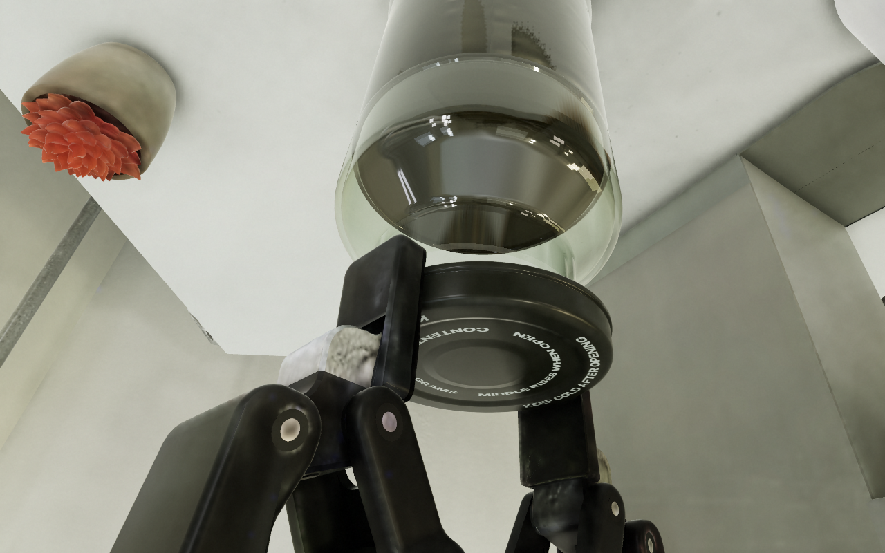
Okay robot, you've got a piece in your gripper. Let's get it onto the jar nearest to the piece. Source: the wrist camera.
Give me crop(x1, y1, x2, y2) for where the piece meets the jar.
crop(280, 90, 680, 490)
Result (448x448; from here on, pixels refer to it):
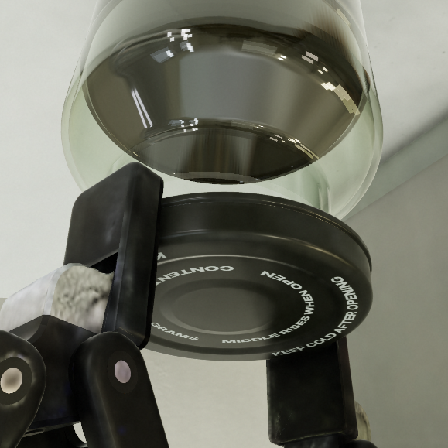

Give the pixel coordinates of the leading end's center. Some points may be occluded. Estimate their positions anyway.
(224, 273)

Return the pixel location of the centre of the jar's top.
(211, 249)

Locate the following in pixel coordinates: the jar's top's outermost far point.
(209, 305)

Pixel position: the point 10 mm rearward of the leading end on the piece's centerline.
(223, 312)

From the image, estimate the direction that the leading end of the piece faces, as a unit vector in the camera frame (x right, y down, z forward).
[0.05, -0.82, 0.57]

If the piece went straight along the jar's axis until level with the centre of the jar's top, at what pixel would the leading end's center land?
(225, 242)

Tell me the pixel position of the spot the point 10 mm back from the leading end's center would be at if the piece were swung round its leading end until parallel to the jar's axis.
(222, 311)

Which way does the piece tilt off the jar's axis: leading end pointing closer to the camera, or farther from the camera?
closer

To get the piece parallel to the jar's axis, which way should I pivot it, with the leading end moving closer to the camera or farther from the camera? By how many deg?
2.6° farther

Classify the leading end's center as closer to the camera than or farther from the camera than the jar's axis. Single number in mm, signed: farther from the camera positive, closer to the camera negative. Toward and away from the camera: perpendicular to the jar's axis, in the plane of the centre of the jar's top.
-3.6

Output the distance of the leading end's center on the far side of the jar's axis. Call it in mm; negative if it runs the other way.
-3.6

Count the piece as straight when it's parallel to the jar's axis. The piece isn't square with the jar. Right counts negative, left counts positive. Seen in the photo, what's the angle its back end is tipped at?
-2.1°
